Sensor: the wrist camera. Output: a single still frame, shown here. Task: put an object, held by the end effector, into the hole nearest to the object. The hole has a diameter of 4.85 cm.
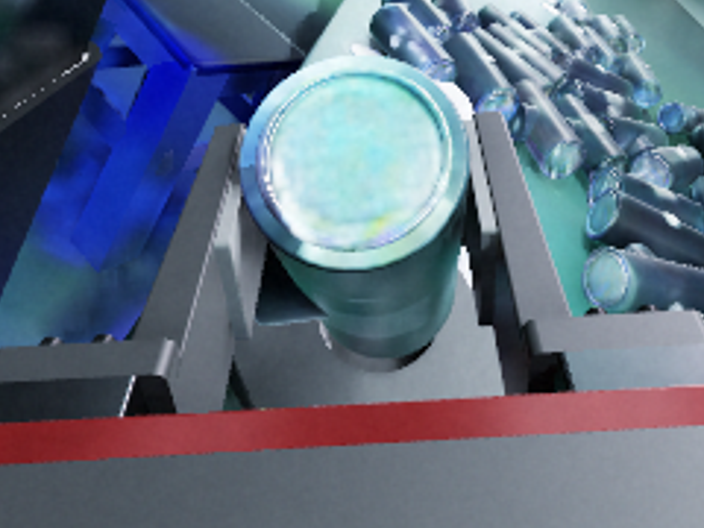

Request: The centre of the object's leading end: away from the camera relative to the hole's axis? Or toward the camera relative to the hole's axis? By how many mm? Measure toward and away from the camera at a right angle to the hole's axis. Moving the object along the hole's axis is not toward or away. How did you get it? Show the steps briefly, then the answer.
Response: Leading end at [384, 282], hole at [380, 305]
Gap along the axis ≈ 45.0 mm
Pushed straight in, it lands at [393, 317]
Its miss has a component of 15.9 px toward the camera
Scale that way ≈ 2.65 px/mm
Offset = 15.9 / 2.65 = 6.0 mm
Final answer: 6.0 mm toward
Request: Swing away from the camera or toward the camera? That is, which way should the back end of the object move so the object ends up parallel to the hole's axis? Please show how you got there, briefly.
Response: If it were straight, the object would be seen about 17° from end-on
It's seen about 14° from end-on
Its back end leans 17 - 14 = 3° toward the camera, so its leading end points away from the camera
Final answer: away
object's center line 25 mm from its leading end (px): [380, 262]
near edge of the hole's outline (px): [397, 370]
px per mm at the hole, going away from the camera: 2.6
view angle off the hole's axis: 16°
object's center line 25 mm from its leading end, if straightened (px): [378, 258]
